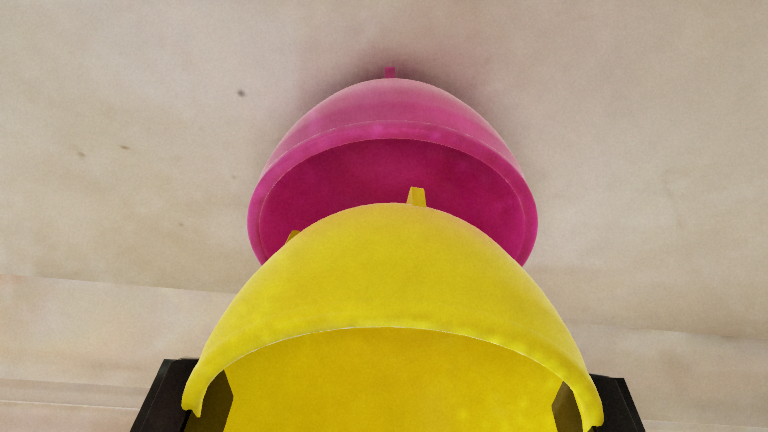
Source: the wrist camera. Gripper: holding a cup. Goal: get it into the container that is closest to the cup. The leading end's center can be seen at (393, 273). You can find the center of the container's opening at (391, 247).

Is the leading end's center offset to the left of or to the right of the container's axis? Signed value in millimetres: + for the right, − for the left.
+0.3

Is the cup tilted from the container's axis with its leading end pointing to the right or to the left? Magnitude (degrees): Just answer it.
right, 0.9°

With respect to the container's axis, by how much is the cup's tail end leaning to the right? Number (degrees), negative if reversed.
-0.9

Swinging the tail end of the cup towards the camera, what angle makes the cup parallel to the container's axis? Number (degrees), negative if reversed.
-7.0

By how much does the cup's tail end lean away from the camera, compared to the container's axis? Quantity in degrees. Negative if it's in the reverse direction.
-7.0

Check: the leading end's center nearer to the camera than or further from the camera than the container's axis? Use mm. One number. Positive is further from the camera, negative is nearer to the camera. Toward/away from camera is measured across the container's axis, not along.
+2.9

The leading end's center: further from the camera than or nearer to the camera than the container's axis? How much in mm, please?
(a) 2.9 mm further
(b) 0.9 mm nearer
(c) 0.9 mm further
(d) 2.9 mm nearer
a
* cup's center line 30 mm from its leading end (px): (390, 416)
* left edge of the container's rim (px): (260, 247)
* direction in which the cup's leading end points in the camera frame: [0.03, -0.62, 0.78]
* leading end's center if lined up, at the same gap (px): (391, 264)
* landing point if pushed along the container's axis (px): (393, 256)
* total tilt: 7.1°
